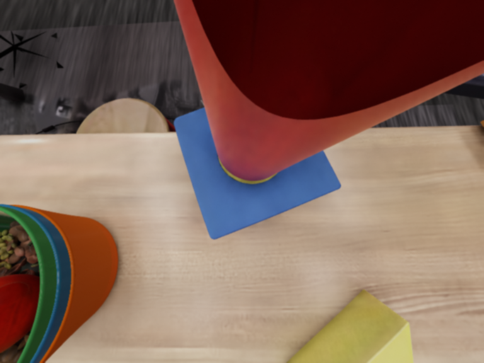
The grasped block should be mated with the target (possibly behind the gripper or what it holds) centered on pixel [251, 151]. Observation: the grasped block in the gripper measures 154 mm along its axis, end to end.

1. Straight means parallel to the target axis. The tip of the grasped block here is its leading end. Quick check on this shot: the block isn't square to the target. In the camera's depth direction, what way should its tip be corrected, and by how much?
Toward the camera, 3°

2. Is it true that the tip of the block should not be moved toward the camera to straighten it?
No

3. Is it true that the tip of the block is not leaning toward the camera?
Yes

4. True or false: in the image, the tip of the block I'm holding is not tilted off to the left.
False
